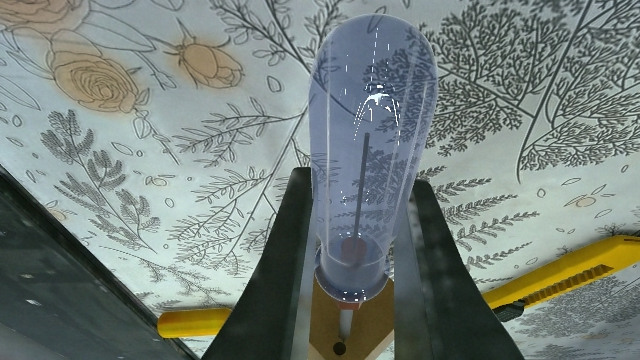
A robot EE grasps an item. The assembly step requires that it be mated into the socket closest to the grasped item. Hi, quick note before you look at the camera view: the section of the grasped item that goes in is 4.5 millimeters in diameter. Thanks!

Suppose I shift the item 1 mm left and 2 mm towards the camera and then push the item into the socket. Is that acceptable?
Not yet. Tilt the item's tail end 2° away from the camera, pivoting on its leading end. Then make that move, and slide it straight in.
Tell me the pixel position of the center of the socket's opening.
(339, 348)
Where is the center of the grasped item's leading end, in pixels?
(343, 339)
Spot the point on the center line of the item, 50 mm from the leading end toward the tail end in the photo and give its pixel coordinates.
(347, 302)
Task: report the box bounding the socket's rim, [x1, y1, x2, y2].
[333, 341, 346, 355]
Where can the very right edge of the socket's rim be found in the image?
(346, 349)
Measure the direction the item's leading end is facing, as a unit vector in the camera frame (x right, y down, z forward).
[0.01, 0.54, 0.84]
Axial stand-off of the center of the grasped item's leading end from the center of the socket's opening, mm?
Hard to tell from nearly end-on: probably 0 to 15 mm. A look from the side would settle it.
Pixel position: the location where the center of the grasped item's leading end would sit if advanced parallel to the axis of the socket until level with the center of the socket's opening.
(342, 343)
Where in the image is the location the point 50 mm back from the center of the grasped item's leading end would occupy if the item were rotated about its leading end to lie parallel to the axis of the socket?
(350, 297)
